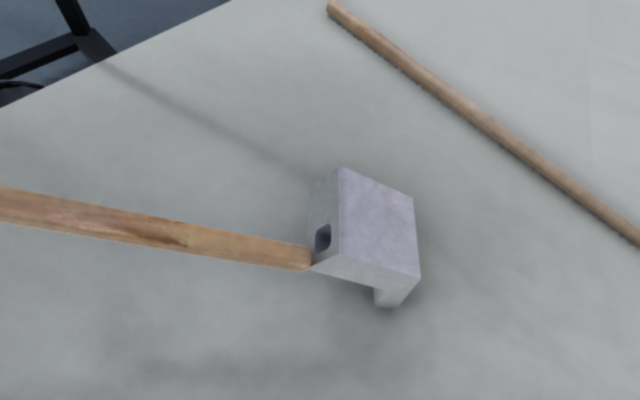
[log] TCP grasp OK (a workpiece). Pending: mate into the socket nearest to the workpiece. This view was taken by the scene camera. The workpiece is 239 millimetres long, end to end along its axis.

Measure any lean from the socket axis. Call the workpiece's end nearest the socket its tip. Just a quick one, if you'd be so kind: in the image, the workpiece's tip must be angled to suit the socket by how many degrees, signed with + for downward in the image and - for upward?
+5°

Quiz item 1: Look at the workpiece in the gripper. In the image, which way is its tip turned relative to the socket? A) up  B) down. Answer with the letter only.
A

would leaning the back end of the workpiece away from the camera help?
no

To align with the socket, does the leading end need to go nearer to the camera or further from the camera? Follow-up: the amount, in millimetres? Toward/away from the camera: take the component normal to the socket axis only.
3 mm nearer
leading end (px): [308, 260]
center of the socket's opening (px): [322, 238]
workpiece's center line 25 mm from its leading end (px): [231, 246]
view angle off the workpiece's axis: 67°
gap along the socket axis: 1 mm
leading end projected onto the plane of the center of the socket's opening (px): [311, 261]
